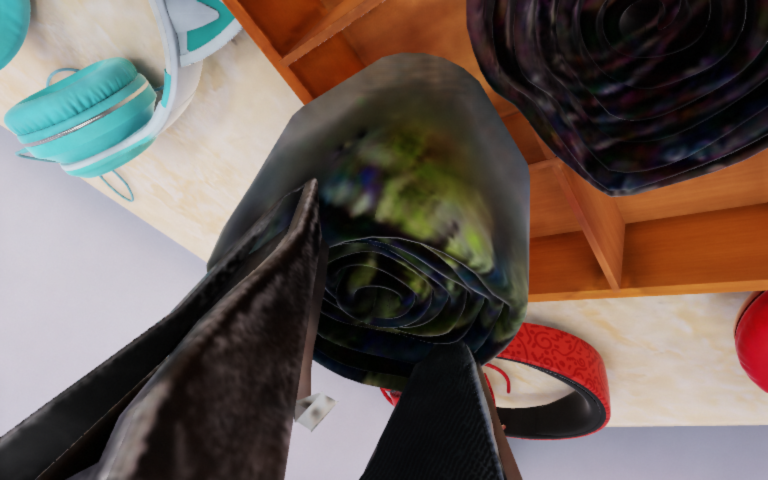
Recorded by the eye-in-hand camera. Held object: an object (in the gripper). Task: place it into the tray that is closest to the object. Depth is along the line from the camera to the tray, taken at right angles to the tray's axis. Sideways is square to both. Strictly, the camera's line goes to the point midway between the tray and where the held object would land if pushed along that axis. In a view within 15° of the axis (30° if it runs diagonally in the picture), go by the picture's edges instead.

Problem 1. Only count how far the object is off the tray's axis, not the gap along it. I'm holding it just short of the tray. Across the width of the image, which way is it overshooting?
To the right.
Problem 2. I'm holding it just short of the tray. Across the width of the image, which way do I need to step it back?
To the left.
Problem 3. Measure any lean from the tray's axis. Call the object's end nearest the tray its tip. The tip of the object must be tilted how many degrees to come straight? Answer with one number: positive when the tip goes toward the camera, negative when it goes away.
+4°
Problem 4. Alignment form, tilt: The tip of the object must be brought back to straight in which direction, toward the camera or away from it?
The tip must be brought back 4° toward the camera.
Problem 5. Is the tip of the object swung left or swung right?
It's swung left.
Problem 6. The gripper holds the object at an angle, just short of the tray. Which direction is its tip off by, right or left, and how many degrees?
Left, 9 degrees
